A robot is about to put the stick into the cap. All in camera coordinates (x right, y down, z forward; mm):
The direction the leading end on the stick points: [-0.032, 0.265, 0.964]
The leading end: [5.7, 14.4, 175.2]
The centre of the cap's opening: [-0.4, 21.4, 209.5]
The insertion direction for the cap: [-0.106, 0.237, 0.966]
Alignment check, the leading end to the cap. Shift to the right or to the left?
left
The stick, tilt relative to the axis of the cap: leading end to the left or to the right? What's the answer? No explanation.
right
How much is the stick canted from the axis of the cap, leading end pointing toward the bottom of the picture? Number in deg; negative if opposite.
2
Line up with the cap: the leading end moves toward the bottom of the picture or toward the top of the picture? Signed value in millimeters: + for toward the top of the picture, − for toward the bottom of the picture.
1.4
